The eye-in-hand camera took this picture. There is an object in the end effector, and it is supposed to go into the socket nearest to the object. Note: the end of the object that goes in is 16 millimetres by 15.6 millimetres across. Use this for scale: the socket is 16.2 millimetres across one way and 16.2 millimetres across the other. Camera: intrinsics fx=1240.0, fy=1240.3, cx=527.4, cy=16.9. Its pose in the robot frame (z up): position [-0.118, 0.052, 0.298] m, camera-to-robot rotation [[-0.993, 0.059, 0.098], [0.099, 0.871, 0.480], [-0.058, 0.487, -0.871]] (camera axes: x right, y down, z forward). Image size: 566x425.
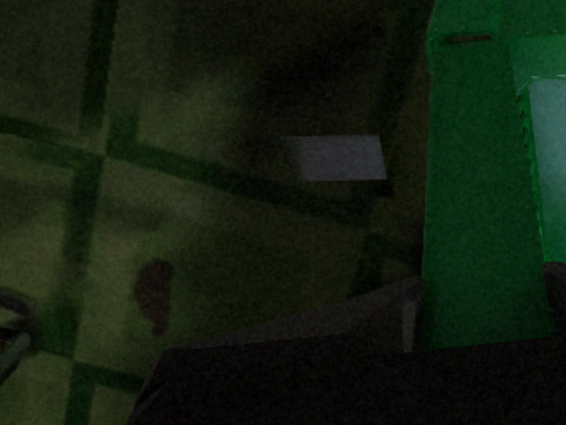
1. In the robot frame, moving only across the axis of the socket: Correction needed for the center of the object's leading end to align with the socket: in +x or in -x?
+x
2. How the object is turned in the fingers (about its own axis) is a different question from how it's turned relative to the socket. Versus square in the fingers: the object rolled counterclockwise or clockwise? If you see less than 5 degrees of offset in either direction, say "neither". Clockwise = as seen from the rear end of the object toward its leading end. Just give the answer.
neither
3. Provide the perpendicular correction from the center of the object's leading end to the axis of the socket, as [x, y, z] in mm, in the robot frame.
[2.5, 0.4, 0.0]
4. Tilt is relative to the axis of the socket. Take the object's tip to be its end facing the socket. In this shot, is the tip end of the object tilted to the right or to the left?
It's tilted to the left.
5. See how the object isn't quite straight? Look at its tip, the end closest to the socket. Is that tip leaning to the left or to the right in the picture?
Left
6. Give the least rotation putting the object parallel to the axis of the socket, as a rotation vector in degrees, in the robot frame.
[-14, 8, 0]
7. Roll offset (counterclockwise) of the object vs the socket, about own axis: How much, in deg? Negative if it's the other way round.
-2
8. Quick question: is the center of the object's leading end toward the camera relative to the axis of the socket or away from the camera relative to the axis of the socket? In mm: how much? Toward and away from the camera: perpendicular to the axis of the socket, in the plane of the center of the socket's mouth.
Toward, 1 mm
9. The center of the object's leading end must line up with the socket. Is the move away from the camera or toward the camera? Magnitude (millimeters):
Away, 1 mm
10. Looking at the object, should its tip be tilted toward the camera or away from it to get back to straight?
toward
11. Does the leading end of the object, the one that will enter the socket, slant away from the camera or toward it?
away
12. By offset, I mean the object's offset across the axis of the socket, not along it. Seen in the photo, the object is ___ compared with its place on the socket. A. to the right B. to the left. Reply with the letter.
A
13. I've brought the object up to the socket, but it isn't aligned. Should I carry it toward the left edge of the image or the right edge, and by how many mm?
The left edge, 2 mm
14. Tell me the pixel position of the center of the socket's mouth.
[464, 63]
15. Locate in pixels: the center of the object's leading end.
[471, 71]
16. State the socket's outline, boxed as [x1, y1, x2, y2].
[429, 34, 498, 91]
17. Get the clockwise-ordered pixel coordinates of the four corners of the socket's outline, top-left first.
[429, 38], [491, 34], [498, 87], [437, 91]
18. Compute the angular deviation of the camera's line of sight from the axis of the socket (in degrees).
32 degrees
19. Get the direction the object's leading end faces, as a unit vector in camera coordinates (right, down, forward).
[-0.06, -0.25, 0.97]
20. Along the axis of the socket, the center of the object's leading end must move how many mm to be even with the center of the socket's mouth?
5 mm
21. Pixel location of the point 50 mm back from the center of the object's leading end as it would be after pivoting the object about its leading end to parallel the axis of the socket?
[449, 190]
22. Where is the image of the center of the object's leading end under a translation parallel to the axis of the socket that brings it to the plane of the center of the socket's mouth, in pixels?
[473, 61]
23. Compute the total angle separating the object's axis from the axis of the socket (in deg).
16 degrees
